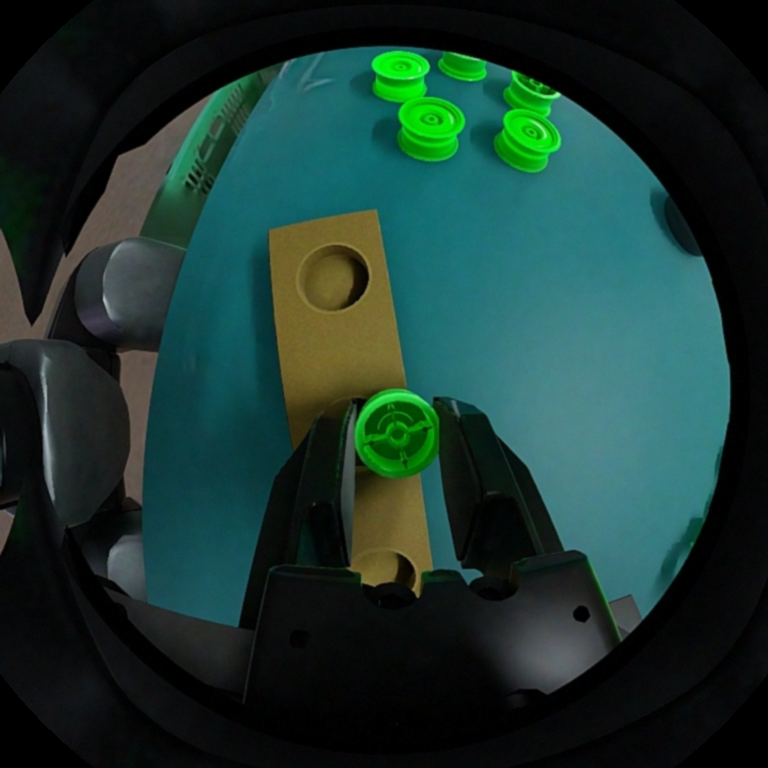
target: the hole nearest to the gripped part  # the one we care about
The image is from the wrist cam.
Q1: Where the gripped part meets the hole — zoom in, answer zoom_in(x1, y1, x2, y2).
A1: zoom_in(270, 310, 510, 550)
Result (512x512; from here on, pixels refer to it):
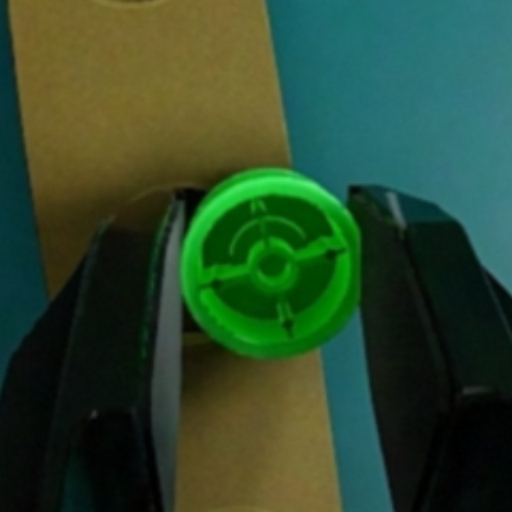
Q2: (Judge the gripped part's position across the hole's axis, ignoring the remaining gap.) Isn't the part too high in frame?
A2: Yes
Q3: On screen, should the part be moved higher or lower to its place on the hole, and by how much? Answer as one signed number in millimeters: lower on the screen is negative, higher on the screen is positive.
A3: -3.8 mm
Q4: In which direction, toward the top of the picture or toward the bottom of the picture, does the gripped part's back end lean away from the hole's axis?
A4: Down
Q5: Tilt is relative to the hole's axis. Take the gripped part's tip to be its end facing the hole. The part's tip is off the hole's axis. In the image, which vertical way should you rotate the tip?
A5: Down
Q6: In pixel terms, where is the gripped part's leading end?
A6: (268, 249)
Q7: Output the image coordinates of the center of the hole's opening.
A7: (184, 267)
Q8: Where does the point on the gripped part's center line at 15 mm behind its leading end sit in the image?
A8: (273, 269)
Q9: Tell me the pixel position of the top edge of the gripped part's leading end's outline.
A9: (268, 167)
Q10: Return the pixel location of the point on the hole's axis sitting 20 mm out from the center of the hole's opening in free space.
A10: (172, 286)
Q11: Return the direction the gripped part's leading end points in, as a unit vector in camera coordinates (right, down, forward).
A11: [-0.02, -0.06, 1.00]
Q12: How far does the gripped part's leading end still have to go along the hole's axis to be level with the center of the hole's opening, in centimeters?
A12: Can't tell exactly when looking along the axis: about 0.00 to 1.30 cm. A look from the side would help.
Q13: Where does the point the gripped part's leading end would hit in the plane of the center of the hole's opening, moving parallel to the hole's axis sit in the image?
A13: (267, 246)
